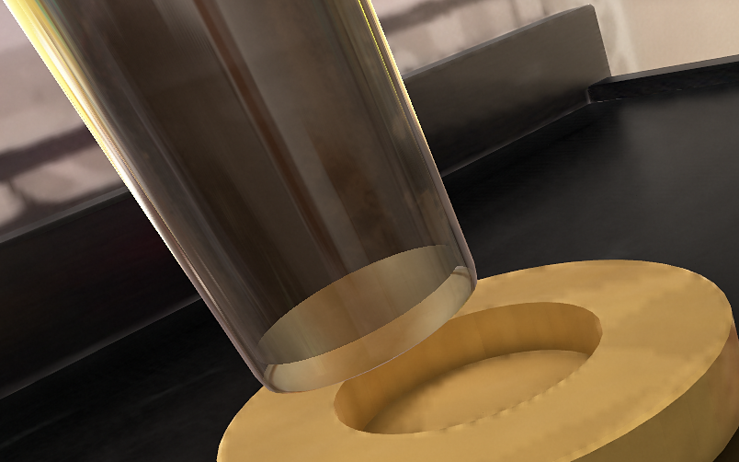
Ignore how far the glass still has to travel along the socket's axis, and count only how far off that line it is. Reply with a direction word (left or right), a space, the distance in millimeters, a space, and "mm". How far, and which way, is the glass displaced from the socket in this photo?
left 16.0 mm
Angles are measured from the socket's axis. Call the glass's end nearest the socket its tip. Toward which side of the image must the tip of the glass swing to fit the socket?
Left
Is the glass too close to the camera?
No.
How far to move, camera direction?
23.6 mm toward the camera.
